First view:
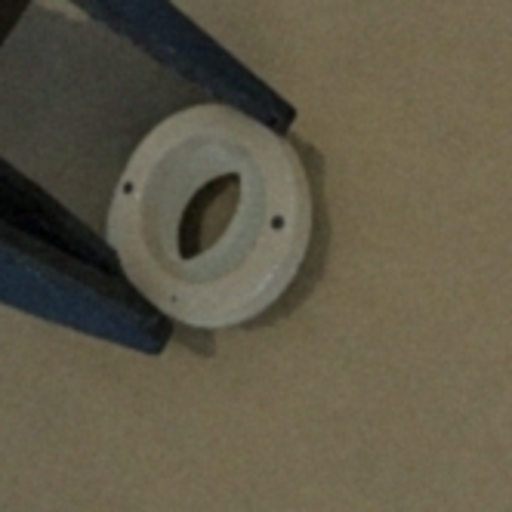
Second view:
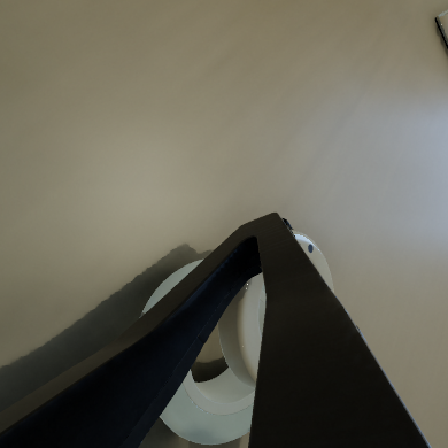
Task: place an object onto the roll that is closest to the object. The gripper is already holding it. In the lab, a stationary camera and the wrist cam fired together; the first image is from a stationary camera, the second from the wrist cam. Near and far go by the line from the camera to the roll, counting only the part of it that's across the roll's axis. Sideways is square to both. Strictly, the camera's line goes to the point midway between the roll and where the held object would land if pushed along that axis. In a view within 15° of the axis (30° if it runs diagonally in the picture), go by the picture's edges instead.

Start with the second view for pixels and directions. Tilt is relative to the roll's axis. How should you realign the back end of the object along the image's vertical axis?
Tilt it down
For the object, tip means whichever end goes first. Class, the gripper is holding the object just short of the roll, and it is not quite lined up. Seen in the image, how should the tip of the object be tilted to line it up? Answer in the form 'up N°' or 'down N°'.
up 4°
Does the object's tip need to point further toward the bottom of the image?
No
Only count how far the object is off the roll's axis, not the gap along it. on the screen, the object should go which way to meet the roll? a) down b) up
a
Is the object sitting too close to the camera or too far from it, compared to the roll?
Too far
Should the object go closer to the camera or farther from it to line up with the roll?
Closer
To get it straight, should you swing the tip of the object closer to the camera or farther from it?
farther
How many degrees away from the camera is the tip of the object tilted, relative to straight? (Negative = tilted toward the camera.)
-11°
